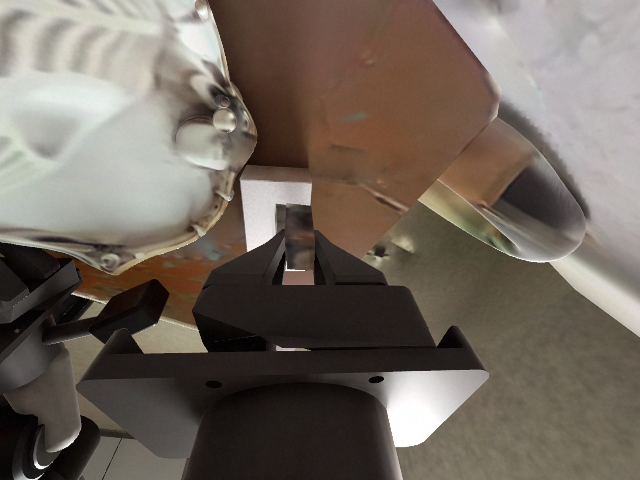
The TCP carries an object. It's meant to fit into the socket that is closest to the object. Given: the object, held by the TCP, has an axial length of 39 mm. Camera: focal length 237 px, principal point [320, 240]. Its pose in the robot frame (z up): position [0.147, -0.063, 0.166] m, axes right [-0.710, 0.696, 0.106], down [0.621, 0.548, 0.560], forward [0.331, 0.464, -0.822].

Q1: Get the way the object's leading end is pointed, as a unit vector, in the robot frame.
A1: [0.03, 0.02, -1.00]
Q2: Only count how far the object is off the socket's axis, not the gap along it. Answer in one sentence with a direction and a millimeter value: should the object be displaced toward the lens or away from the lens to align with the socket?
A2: It should be displaced 8.8 mm away from the lens.
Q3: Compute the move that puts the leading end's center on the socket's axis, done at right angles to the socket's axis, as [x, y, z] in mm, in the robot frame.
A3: [11.6, 0.5, 0.0]
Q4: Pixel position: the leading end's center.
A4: [298, 221]
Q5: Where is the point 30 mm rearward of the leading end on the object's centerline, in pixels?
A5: [300, 243]
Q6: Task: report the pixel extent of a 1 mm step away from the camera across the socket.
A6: 1.1
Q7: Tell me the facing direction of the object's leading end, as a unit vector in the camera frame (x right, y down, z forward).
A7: [-0.11, -0.53, 0.84]
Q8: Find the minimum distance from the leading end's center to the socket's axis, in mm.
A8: 11.7 mm
